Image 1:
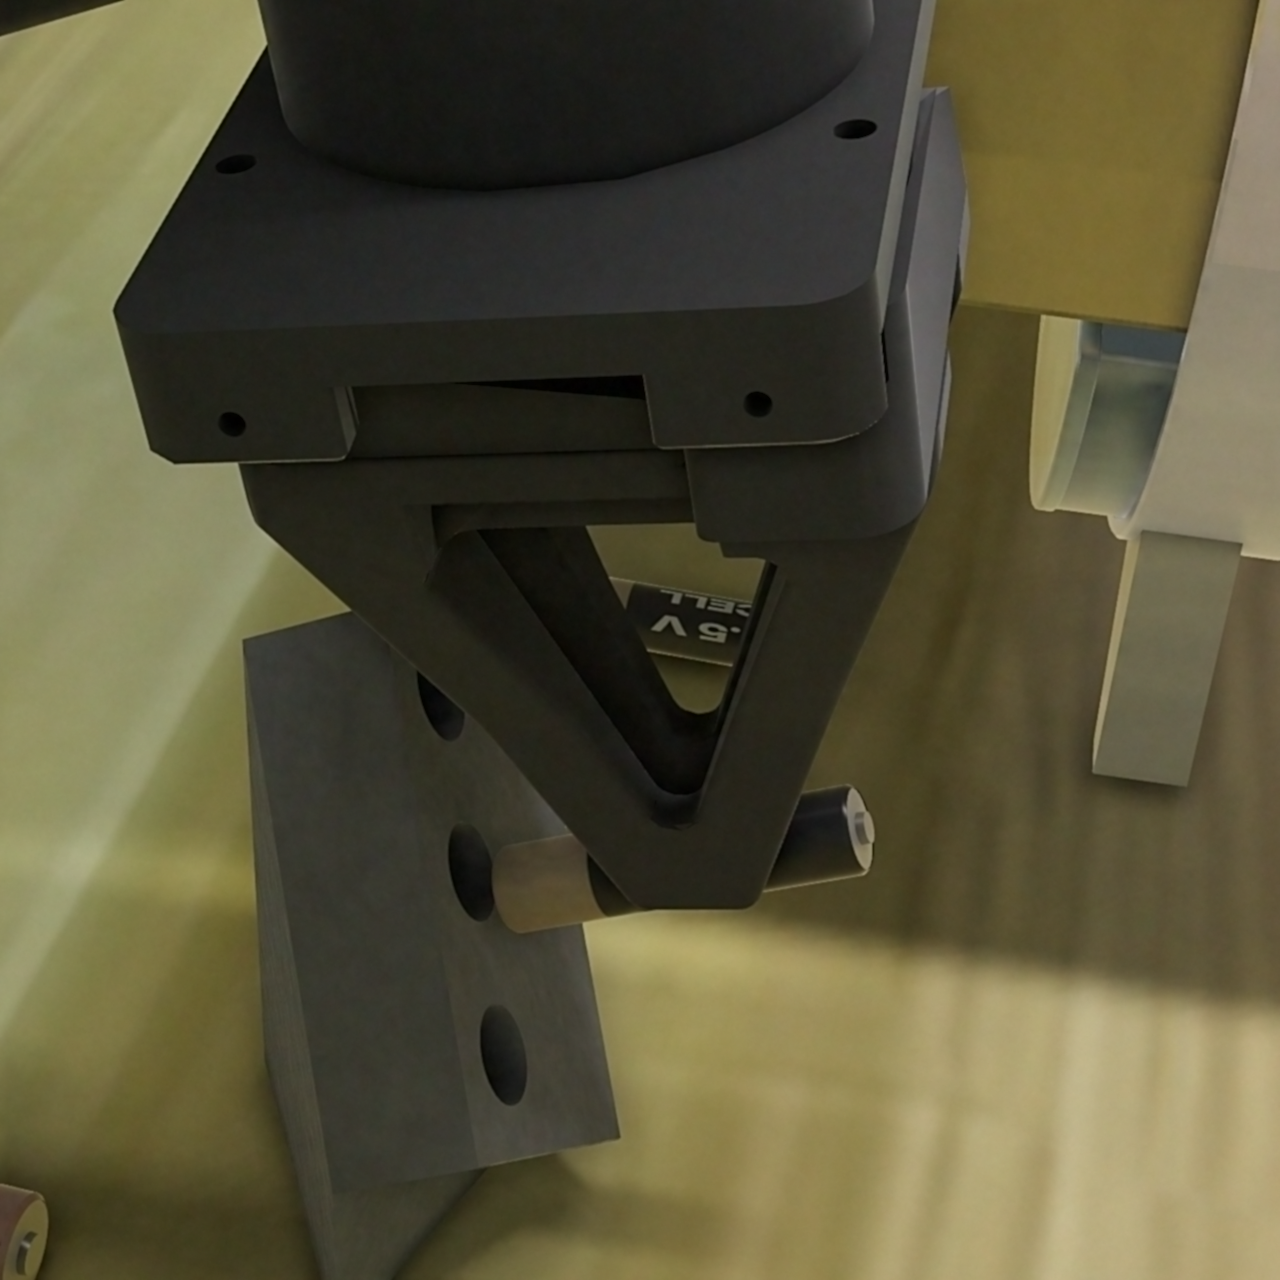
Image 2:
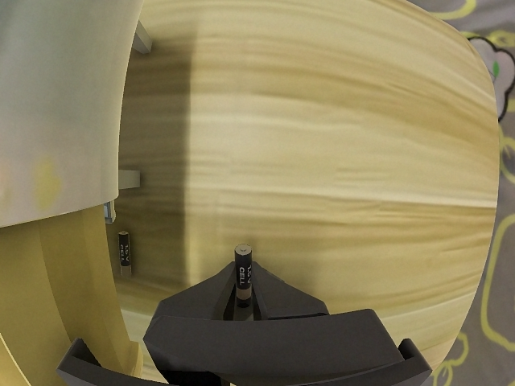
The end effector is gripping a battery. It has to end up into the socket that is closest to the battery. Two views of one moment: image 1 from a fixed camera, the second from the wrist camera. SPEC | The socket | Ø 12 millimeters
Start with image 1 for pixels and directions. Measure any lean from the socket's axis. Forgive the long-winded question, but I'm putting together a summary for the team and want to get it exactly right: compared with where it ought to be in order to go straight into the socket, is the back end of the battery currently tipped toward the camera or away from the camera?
Away

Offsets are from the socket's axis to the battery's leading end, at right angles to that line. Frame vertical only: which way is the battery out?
Toward the bottom

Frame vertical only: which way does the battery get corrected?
Toward the top

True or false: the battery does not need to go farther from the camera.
True

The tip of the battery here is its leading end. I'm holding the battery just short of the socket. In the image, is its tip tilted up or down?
Up
